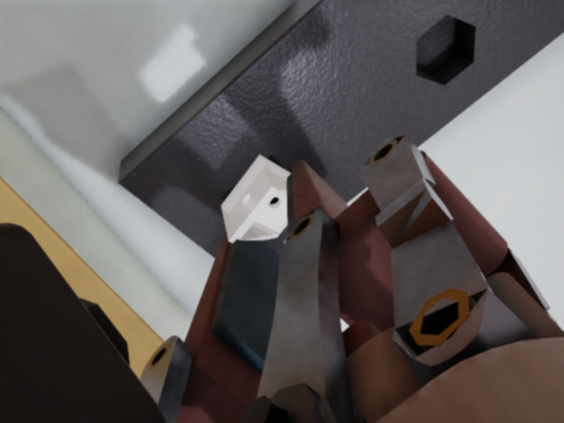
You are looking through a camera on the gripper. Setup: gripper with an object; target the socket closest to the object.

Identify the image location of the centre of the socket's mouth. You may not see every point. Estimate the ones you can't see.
(268, 197)
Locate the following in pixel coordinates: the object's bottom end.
(267, 195)
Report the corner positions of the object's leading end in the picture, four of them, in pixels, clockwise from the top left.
(259, 154), (313, 186), (275, 233), (220, 205)
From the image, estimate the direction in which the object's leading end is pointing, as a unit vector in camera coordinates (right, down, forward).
[-0.21, -0.53, 0.82]
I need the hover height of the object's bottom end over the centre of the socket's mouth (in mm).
4.5 mm
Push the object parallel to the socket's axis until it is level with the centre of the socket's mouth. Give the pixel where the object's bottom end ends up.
(265, 189)
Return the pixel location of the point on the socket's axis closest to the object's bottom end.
(270, 204)
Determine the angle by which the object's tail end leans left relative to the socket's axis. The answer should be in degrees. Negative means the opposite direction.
0
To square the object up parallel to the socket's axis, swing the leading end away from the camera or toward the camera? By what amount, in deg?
0°
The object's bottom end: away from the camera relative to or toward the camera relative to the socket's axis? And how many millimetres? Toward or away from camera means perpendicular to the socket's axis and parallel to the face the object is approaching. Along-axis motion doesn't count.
toward, 3.5 mm
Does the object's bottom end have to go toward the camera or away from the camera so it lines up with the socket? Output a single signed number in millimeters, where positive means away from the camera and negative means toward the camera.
+3.5
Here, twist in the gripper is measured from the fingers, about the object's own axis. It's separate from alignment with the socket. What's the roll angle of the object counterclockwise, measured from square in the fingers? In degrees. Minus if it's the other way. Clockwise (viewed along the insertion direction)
+9
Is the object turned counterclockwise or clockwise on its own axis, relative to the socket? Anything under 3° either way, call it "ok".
counterclockwise
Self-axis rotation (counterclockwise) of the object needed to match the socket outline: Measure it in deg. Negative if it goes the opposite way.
-13
